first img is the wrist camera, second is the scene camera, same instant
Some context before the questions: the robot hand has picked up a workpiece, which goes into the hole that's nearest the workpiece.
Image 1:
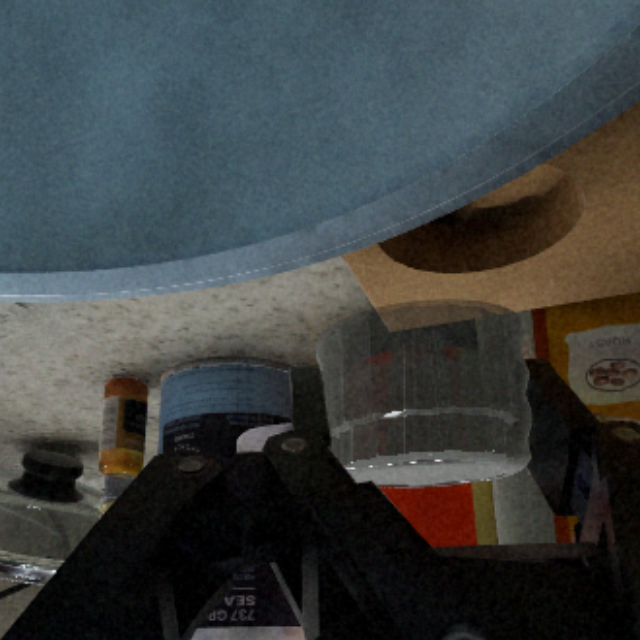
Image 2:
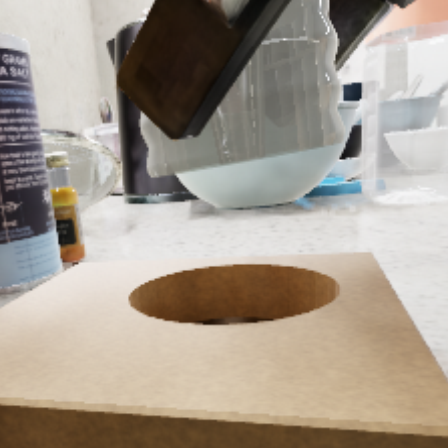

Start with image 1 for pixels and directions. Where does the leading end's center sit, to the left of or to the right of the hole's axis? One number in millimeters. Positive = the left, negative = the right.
16.7
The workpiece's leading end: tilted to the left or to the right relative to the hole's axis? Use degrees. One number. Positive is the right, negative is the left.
0.3
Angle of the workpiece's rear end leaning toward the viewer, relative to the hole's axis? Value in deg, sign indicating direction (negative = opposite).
-4.9
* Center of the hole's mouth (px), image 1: [476, 224]
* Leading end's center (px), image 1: [417, 336]
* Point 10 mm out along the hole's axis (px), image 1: [479, 258]
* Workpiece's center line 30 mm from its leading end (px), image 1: [426, 456]
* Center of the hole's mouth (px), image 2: [230, 288]
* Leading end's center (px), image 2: [242, 161]
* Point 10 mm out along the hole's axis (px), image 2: [228, 248]
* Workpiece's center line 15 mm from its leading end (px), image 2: [234, 101]
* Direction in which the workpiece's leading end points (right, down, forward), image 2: [0.18, 0.96, 0.23]
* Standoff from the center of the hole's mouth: 29.4 mm
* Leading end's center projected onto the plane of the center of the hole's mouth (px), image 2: [246, 271]
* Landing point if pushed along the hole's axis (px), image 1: [410, 232]
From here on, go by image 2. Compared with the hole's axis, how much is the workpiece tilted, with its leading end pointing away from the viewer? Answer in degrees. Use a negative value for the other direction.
-1.6
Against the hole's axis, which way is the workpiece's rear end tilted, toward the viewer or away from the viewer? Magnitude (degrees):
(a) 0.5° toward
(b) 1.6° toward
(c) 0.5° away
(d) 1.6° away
d
